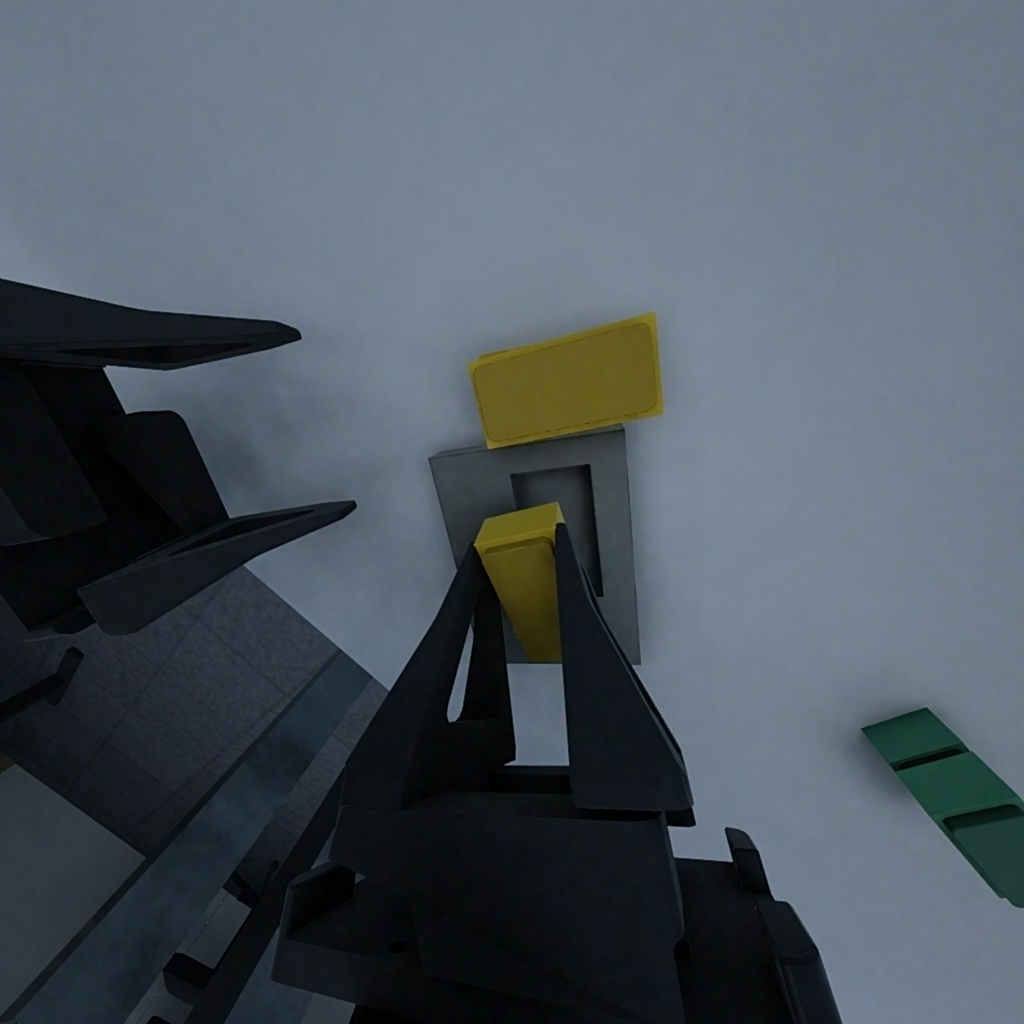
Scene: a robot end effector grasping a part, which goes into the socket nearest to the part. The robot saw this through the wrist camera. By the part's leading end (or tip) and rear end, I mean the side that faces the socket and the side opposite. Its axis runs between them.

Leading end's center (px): (543, 571)
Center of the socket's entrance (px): (558, 537)
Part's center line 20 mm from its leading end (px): (539, 603)
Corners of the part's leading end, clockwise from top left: (484, 518), (557, 501), (596, 617), (532, 626)
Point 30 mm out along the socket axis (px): (553, 568)
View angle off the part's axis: 39.2 degrees
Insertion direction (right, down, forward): [0.20, -0.35, 0.92]
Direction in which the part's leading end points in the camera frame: [0.16, -0.49, 0.86]
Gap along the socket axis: 19 mm
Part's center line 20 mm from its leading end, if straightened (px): (537, 597)
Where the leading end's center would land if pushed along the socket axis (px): (548, 551)
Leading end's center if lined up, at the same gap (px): (555, 556)
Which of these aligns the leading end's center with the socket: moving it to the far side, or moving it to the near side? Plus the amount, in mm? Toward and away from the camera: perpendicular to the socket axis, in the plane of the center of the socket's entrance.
Near side, 8 mm
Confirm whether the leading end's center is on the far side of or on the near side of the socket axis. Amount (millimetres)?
Far side, 8 mm
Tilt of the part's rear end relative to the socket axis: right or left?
Right
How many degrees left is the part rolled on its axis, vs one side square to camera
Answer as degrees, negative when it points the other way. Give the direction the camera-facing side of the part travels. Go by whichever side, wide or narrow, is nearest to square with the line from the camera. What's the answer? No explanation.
+23.3
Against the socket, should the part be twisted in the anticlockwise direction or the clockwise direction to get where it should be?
clockwise
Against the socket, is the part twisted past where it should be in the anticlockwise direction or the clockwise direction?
anticlockwise
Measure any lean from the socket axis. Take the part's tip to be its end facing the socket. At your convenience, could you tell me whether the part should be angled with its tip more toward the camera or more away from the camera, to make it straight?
Away
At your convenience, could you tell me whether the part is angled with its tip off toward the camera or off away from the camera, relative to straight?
Toward
